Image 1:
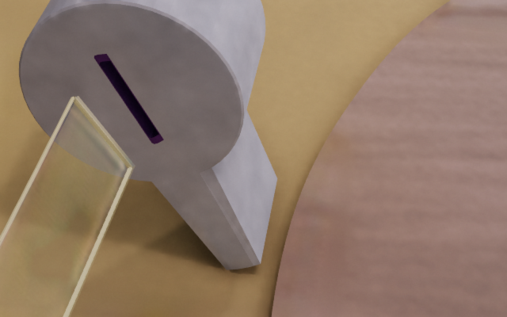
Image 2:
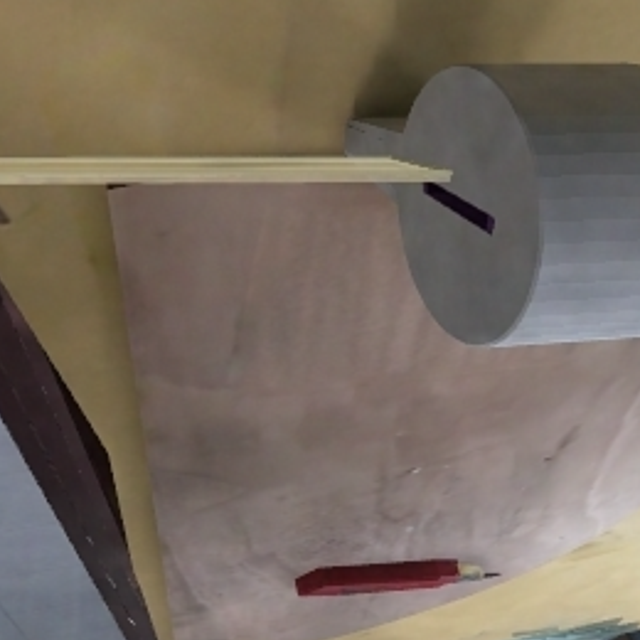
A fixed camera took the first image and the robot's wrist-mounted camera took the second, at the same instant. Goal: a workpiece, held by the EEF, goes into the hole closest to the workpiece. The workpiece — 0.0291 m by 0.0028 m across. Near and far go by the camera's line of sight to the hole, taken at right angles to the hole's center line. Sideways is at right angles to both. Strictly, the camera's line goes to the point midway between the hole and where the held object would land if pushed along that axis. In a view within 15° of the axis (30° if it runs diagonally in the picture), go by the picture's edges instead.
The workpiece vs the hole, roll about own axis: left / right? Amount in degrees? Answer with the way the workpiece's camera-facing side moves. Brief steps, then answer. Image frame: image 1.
Across its leading end, its midline runs from [74, 94] to [133, 162]
Matched to the hole, that would run from [79, 93] to [128, 163]
So it's rolled about 7° left
Answer: 7 degrees left
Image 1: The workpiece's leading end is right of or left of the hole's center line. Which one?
left
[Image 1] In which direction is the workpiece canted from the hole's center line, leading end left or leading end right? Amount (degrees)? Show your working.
Leading end at [105, 129]
50 mm back along its center line: [43, 257]
If it were straight, that would be at [49, 257]
The difference has a component of 5.2 px left
At about 4.0 px/mm, that's 5.2 / 4.0 = 1.3 mm
Its tail end leans asin(1.3 / 50) = 1° that way, so its leading end points right
Answer: 1 degree right
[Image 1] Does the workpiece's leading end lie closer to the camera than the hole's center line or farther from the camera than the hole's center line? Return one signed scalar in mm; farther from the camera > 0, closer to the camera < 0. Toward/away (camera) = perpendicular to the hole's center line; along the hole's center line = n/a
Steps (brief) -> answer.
Image 1: leading end at [105, 129], hole at [130, 100]
Image 2: leading end at [424, 168], hole at [454, 203]
Let g be the gap along the axis, d the offset away from image 1's camera, and s the offset to the right in image 1
s ≈ -3.4 mm
In image 1 it looks 10.8 mm out along the axis: 0.68 g + 0.73 d + 0.01 s = 10.8
In image 2 it looks -8.9 mm across the axis (down is positive): -0.92 d + 0.4 s = -8.9
Solving: g = 7.1 mm, d = 8.2 mm
Answer: +8.2
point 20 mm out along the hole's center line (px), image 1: [111, 145]
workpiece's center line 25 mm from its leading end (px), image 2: [326, 168]
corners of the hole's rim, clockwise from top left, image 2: [427, 179], [488, 215], [486, 231], [426, 193]
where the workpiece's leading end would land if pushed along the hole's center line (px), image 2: [451, 167]
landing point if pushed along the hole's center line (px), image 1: [111, 114]
